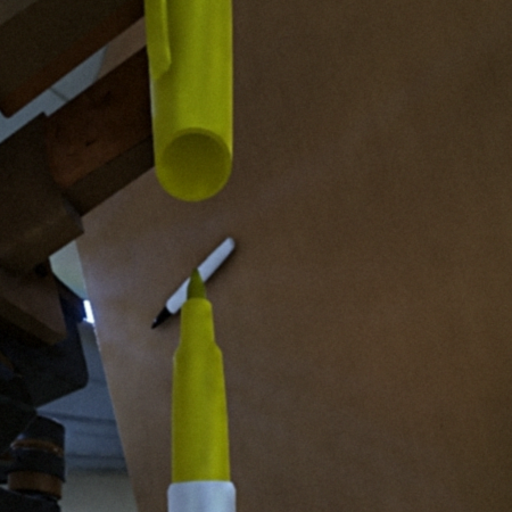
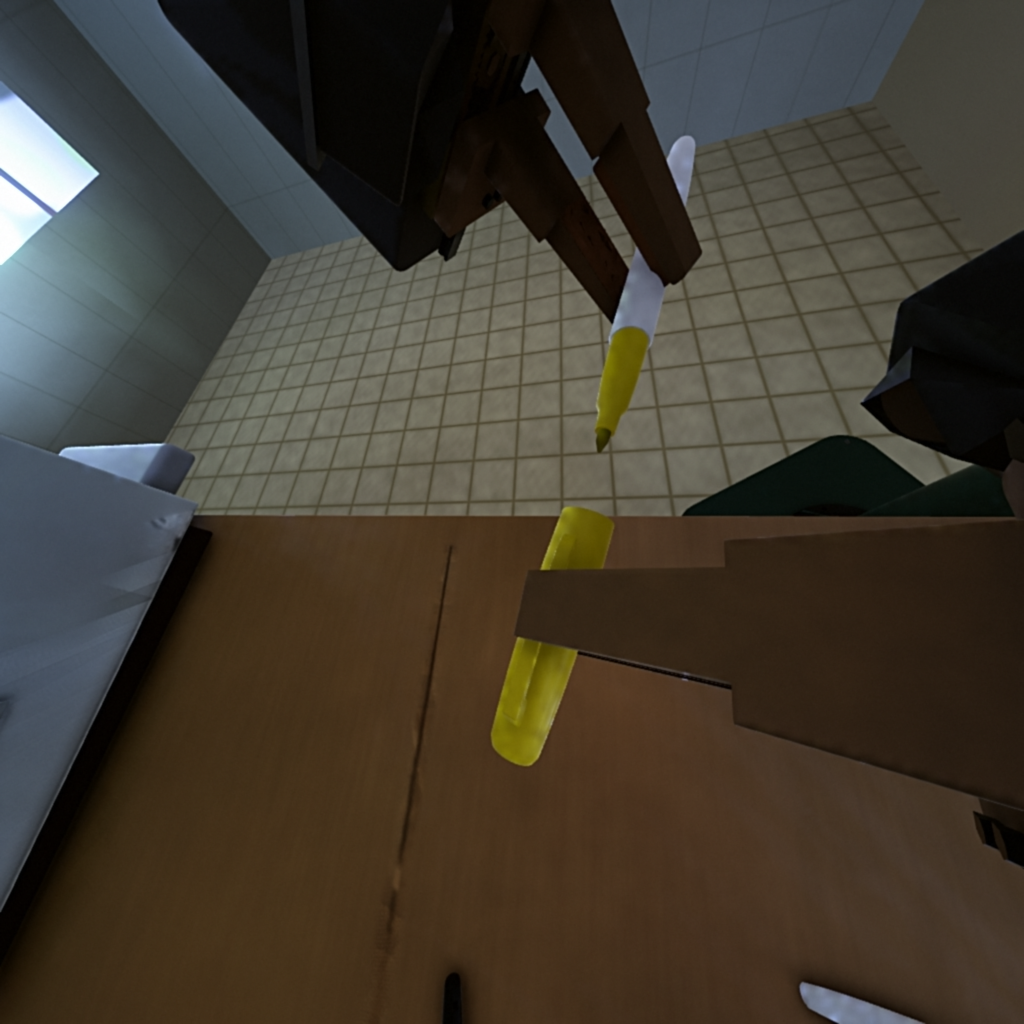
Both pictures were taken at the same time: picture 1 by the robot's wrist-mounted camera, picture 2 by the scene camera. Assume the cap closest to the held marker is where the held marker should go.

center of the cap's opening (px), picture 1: (193, 168)
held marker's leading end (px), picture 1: (195, 270)
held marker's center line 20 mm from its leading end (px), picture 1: (198, 392)
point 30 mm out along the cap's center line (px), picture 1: (198, 355)
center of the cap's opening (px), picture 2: (587, 518)
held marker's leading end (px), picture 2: (599, 451)
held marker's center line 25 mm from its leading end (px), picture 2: (620, 373)
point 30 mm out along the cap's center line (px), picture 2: (619, 420)
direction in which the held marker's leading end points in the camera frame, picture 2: [-0.31, 0.92, -0.23]
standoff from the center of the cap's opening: 17.7 mm
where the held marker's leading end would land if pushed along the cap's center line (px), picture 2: (578, 512)
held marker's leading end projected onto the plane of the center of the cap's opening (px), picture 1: (191, 149)
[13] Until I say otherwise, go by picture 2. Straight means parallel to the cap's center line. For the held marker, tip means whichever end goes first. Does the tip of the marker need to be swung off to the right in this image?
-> No.
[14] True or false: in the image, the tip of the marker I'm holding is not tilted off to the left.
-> True
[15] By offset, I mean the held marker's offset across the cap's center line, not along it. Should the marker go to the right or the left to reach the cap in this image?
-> The right
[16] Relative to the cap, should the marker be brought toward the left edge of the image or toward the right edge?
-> It should be brought toward the right edge.
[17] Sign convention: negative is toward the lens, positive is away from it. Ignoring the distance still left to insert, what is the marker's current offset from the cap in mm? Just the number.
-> -2.1
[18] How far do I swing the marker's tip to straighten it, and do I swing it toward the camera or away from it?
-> 2°, toward the camera
